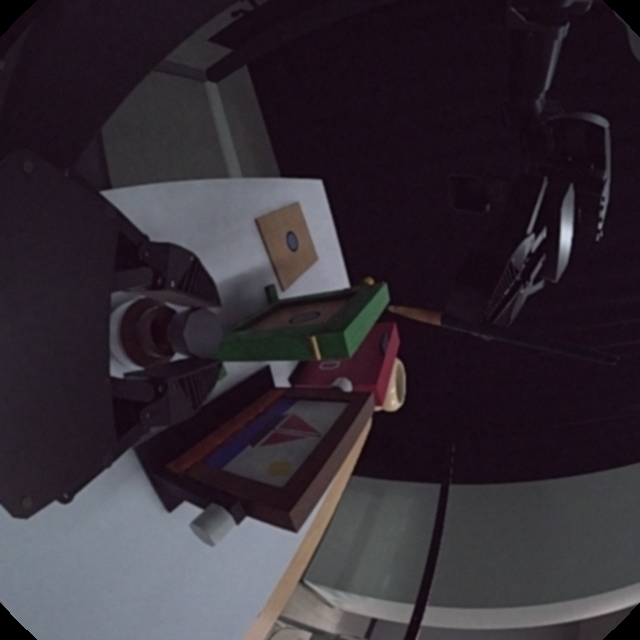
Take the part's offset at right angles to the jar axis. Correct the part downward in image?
No

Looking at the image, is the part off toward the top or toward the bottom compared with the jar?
It's off toward the bottom of the image.

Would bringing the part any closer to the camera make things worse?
No

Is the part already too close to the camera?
No

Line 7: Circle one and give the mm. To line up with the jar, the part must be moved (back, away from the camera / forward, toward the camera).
Forward, toward the camera, 8.4 mm

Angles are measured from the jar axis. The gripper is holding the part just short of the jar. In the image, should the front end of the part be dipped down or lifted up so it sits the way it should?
down

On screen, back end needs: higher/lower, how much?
Higher, 4°
